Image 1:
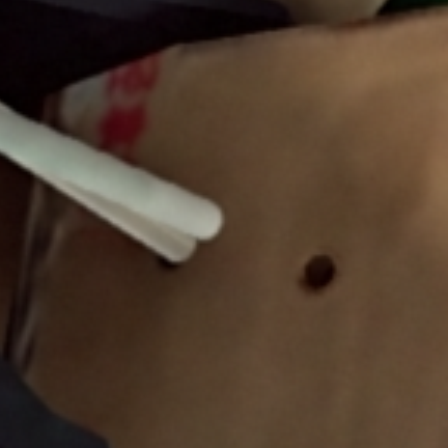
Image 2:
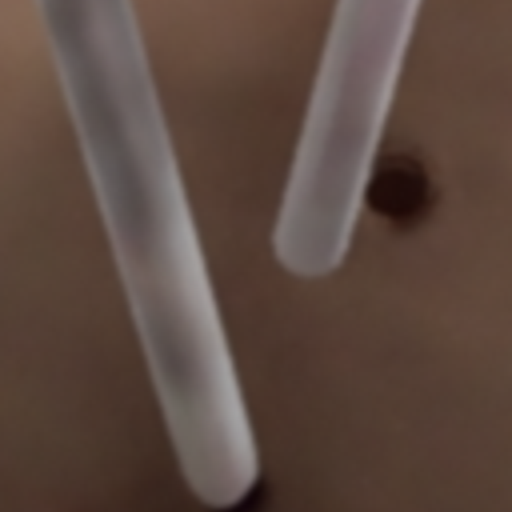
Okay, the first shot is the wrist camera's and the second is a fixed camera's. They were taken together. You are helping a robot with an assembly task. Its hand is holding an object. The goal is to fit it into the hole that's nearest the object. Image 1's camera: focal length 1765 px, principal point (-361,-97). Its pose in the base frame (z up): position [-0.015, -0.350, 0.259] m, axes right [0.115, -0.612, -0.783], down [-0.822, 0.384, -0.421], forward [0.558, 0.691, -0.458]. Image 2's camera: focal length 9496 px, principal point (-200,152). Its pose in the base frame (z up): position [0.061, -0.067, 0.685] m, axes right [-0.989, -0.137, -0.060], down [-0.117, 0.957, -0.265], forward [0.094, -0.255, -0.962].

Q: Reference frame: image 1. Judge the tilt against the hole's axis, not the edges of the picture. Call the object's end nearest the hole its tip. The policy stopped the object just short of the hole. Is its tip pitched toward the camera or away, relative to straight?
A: Its tip is pitched away from the camera.
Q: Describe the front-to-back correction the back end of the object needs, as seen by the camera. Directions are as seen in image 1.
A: Leaning away from the camera
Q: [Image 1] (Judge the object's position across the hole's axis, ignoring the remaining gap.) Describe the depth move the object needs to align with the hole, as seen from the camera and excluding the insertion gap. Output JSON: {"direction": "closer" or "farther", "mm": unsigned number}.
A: {"direction": "closer", "mm": 9.0}
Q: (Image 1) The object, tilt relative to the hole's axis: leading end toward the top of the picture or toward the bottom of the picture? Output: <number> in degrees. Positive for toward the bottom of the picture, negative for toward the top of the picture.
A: -3
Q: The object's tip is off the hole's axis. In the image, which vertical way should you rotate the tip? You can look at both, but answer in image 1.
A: Down
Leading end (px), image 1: (209,221)
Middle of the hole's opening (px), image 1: (319,271)
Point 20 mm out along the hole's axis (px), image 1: (218,217)
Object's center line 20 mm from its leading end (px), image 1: (109,177)
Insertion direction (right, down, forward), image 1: [0.78, 0.42, 0.46]
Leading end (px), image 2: (309,245)
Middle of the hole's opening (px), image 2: (395,186)
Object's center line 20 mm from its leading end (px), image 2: (333,159)
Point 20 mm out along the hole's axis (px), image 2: (395,105)
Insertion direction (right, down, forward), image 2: [0.06, 0.27, 0.96]
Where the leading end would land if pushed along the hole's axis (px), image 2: (310,288)
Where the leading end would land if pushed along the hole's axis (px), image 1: (263,251)
